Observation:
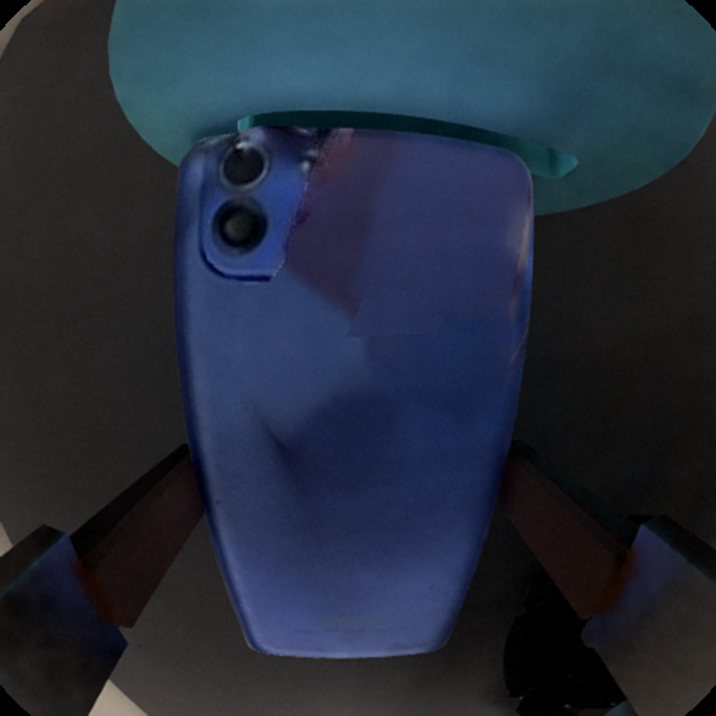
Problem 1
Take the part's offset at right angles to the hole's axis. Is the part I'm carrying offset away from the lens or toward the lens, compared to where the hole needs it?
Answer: It's offset toward the lens.

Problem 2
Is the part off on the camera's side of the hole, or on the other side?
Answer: the camera's side

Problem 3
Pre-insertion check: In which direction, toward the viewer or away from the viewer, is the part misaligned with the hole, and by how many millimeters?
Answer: Toward the viewer, 6.3 mm

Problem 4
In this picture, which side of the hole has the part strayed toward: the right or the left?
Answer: It has strayed toward the left.

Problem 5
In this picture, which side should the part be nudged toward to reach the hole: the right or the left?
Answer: It should be nudged toward the right.

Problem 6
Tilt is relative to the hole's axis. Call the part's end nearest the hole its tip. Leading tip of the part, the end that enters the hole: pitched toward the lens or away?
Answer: Toward the lens

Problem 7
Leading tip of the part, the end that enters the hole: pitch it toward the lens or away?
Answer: Away
